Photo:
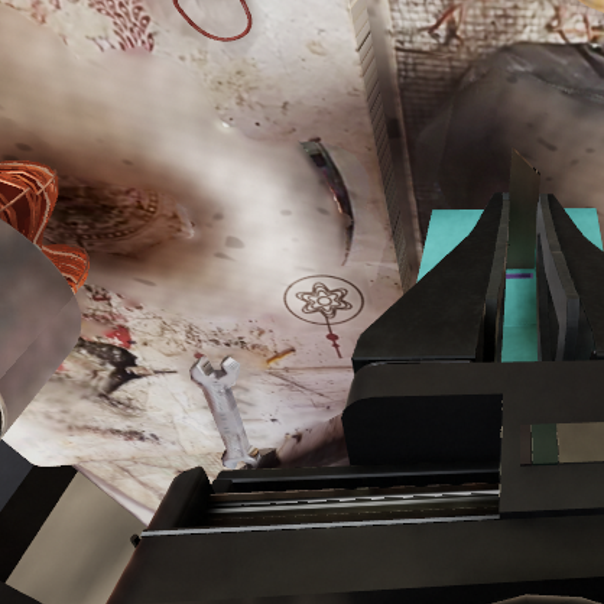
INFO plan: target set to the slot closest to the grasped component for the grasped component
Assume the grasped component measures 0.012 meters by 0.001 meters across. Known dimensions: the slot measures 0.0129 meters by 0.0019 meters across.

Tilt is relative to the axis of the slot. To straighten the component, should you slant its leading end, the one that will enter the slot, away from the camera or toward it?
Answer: toward
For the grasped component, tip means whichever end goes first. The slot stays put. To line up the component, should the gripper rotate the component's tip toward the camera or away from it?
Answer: Rotate the tip 5.2° toward the camera.
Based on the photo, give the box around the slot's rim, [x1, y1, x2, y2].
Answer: [496, 273, 530, 278]
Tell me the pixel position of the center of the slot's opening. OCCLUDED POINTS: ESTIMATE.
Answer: (513, 276)
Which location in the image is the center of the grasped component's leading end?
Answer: (518, 268)
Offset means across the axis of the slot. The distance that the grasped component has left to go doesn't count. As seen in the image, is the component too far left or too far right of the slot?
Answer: Too far right
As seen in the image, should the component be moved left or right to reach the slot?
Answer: Left
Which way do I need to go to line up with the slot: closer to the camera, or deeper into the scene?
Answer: Closer to the camera.
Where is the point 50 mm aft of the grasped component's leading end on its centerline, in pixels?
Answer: (522, 180)
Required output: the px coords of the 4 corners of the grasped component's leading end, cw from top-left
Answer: (502, 267), (534, 266), (534, 269), (502, 269)
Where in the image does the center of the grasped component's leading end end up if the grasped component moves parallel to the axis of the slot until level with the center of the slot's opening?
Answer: (518, 270)
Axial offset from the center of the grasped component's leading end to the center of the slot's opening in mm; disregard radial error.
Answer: 1.2 mm
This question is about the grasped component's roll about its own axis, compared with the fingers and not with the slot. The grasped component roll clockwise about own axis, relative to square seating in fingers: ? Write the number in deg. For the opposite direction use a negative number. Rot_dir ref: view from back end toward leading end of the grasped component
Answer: -0.1
